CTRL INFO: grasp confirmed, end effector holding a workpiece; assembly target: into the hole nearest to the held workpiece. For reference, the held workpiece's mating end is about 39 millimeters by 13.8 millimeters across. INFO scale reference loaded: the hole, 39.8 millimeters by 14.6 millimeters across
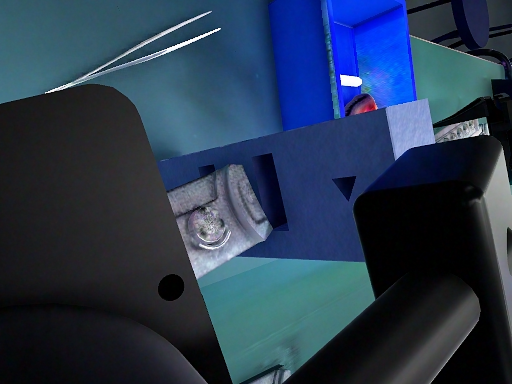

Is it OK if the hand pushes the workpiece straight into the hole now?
No. Tilt the workpiece's rear end 5.1° up in the image and 5.2° towards the camera, pivoting on its leading end. Turn it 13.5° clockwise, as seen from its rear end. Then push it straight in.
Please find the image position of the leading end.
(249, 200)
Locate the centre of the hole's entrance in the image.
(269, 193)
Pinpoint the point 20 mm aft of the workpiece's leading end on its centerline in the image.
(218, 216)
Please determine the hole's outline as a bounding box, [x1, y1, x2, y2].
[251, 152, 289, 231]
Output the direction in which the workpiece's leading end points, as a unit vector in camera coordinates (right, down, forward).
[0.70, -0.34, 0.63]
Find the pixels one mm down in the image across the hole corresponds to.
2.0
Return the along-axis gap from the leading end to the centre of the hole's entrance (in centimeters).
1.47
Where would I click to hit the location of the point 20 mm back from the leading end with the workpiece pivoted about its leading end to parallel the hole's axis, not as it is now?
(219, 211)
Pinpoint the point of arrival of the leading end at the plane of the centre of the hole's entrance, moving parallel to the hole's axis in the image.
(269, 193)
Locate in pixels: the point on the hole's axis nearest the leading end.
(250, 200)
